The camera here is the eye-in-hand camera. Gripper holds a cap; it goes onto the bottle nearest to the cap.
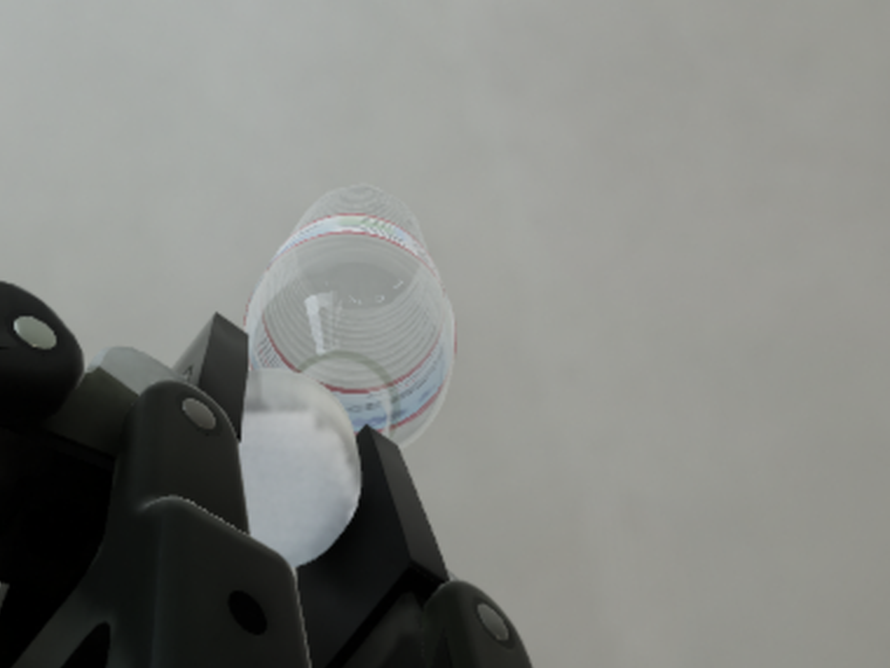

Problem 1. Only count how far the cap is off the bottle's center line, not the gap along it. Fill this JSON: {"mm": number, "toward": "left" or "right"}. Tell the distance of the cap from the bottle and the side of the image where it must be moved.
{"mm": 11.9, "toward": "right"}
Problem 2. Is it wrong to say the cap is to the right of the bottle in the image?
Yes
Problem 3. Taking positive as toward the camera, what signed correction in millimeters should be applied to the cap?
-12.7 mm
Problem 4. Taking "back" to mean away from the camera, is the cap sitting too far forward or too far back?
too far forward
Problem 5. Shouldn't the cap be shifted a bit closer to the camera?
No
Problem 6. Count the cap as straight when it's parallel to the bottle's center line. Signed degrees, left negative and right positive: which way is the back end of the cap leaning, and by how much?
+9.0°
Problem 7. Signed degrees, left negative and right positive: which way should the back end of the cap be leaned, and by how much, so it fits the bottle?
-9.0°
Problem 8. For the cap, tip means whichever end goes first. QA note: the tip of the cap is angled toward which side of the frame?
Left
